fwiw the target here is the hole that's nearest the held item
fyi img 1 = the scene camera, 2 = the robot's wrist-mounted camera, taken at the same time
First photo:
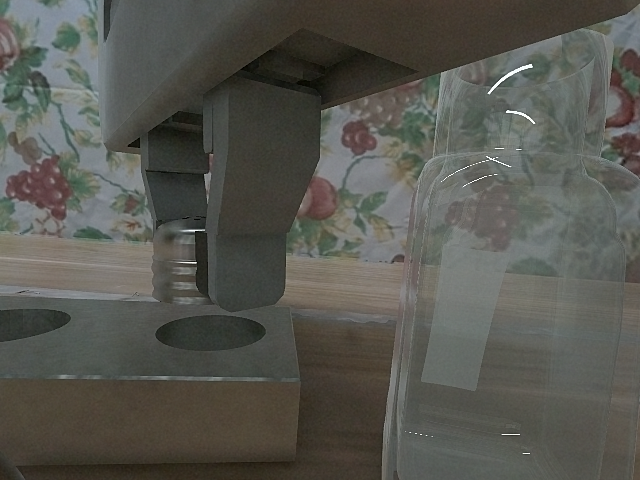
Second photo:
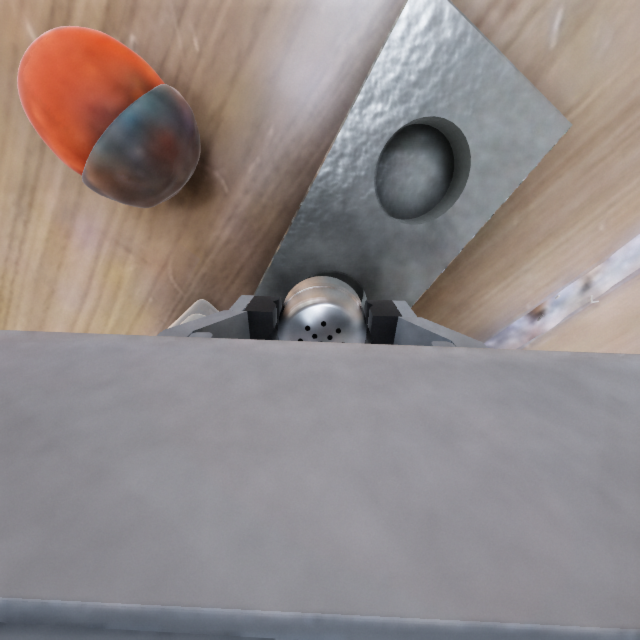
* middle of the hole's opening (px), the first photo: (212, 330)
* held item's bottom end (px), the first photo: (211, 289)
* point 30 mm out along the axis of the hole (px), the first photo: (217, 237)
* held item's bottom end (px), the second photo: (322, 315)
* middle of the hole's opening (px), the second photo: (330, 305)
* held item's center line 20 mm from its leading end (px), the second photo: (321, 339)
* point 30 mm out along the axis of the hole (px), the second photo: (330, 342)
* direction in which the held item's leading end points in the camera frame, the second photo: [0.02, -0.43, 0.90]
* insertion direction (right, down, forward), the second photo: [0.03, -0.49, 0.87]
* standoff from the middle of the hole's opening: 14.1 mm
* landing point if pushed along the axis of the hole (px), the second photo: (323, 300)
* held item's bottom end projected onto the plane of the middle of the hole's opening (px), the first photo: (208, 334)

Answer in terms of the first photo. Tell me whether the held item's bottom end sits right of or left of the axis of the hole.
left

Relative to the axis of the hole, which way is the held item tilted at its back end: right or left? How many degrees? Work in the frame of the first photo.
left, 4 deg

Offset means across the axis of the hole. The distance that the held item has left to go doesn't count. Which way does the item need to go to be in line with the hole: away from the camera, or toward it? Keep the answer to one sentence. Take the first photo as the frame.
It needs to go away from the camera.

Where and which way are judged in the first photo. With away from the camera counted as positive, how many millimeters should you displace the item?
4.0 mm

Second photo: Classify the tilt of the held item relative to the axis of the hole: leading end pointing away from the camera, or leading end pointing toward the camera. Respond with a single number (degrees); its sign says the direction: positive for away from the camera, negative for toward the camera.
4

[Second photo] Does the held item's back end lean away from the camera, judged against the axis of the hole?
no

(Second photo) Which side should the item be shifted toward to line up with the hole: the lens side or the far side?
the far side

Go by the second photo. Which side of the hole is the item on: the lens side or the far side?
the lens side
